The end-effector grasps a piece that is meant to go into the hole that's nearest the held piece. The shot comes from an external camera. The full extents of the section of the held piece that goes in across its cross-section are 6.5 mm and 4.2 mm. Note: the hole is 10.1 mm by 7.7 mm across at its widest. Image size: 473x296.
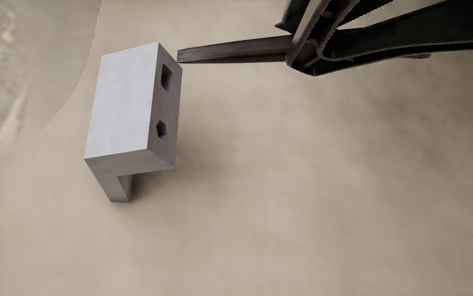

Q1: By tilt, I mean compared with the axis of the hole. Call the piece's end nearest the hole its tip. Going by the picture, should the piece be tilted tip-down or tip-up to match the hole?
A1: tip-down
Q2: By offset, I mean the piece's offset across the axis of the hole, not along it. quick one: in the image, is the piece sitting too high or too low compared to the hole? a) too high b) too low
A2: a
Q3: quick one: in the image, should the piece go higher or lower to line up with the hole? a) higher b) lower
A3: b
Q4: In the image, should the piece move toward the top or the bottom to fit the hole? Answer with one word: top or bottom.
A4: bottom
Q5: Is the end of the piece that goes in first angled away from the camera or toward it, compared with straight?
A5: toward
